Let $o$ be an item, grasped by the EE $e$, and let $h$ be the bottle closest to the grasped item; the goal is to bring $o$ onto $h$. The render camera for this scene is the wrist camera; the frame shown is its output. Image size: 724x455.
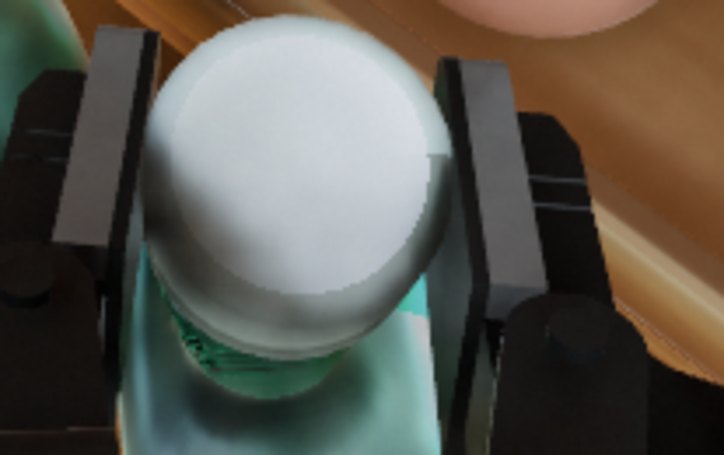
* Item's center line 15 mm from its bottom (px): (293, 180)

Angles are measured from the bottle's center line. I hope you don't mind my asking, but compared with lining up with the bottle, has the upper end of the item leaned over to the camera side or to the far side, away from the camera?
Camera side

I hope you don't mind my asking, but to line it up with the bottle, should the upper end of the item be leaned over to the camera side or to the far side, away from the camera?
Far side
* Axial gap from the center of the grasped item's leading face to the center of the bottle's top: 14.3 mm
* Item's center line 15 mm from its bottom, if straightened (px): (271, 165)

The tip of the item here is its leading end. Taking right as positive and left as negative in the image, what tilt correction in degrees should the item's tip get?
6°
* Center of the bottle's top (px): (250, 254)
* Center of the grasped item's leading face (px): (283, 210)
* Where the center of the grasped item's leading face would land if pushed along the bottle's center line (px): (294, 248)

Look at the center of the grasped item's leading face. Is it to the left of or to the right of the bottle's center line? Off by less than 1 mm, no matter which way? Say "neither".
Right
